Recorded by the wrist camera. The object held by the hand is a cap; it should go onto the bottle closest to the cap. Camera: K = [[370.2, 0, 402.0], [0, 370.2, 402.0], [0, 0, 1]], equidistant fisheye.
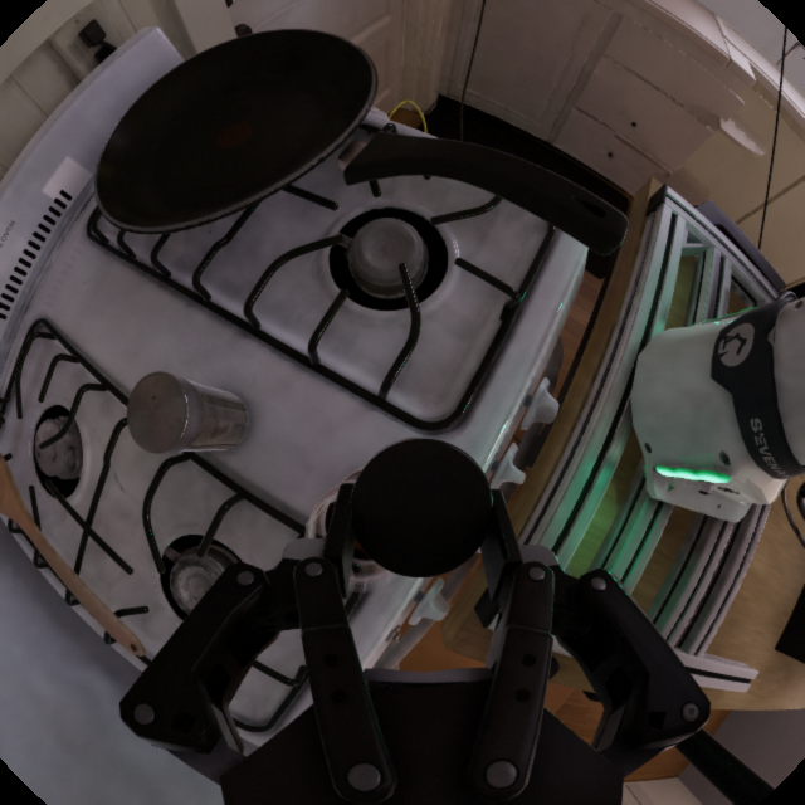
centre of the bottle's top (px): [355, 545]
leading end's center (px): [418, 501]
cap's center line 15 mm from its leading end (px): [422, 509]
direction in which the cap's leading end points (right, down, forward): [-0.04, 0.08, 1.00]
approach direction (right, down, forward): [-0.02, 0.10, 1.00]
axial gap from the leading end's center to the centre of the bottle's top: 0.006 m
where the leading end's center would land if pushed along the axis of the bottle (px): [417, 499]
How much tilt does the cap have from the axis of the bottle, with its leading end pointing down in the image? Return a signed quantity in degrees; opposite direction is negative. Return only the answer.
-1
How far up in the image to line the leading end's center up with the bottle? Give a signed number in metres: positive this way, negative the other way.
-0.019
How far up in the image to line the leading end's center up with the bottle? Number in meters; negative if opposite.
-0.019
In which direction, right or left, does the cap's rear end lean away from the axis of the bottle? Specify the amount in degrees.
right, 1°
